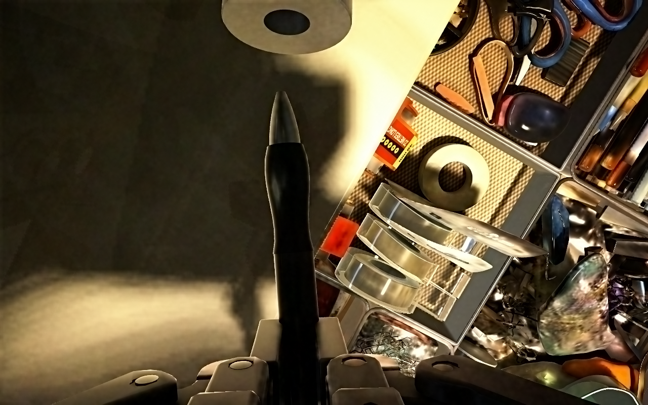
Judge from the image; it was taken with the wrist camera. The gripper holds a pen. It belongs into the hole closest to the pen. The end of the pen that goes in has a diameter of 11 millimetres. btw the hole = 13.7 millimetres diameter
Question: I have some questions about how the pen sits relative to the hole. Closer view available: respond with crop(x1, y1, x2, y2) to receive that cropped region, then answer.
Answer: crop(150, 0, 450, 300)
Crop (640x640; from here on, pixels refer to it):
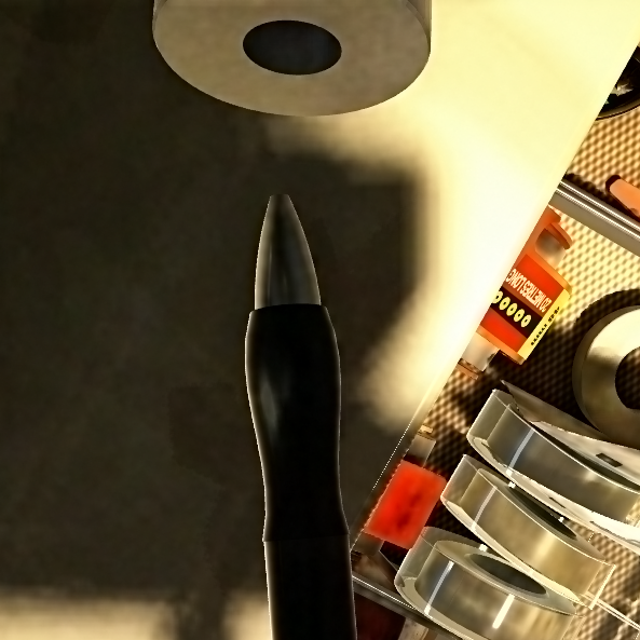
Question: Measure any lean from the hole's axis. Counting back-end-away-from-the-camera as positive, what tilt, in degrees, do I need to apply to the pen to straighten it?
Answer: -9 degrees
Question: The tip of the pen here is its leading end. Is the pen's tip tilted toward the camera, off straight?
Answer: Yes.
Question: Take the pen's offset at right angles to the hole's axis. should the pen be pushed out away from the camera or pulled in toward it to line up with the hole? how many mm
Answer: pulled in toward the camera, 6 mm
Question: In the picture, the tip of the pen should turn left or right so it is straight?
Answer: right
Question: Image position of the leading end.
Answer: (279, 194)
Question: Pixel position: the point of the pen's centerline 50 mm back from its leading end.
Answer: (305, 551)
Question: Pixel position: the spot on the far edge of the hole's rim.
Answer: (290, 74)
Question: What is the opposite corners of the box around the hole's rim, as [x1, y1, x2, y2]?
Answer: [242, 20, 341, 75]
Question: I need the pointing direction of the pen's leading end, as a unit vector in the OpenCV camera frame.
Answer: [-0.08, -0.99, 0.07]
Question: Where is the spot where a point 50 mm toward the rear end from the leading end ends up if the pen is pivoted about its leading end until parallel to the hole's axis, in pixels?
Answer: (259, 549)
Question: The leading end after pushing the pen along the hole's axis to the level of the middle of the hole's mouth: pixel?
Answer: (286, 72)
